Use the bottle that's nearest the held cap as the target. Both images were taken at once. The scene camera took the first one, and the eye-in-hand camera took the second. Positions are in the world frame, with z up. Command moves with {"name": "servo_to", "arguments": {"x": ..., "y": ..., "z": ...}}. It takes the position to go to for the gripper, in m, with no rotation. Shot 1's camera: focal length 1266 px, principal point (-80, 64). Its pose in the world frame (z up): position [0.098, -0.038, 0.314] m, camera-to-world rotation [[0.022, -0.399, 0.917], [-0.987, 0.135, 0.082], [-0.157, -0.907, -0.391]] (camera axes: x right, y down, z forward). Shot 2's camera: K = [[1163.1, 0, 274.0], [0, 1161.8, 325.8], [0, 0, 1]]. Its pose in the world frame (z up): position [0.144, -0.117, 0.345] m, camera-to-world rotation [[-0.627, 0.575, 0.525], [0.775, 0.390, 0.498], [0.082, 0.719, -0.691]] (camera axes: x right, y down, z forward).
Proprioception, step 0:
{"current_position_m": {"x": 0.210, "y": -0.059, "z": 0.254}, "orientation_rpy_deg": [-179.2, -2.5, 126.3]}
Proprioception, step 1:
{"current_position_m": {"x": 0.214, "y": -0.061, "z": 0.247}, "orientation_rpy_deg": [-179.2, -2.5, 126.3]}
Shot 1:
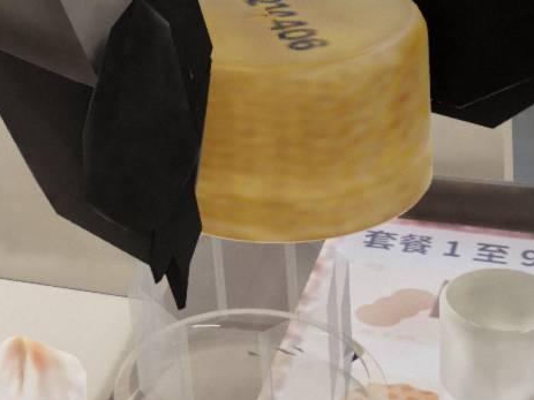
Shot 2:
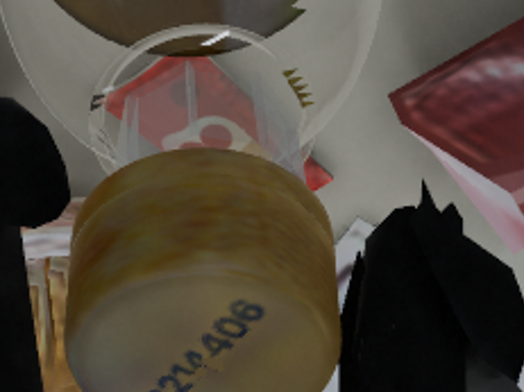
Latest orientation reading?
[-179.2, -2.5, 126.3]

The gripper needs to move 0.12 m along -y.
{"name": "servo_to", "arguments": {"x": 0.214, "y": -0.181, "z": 0.247}}
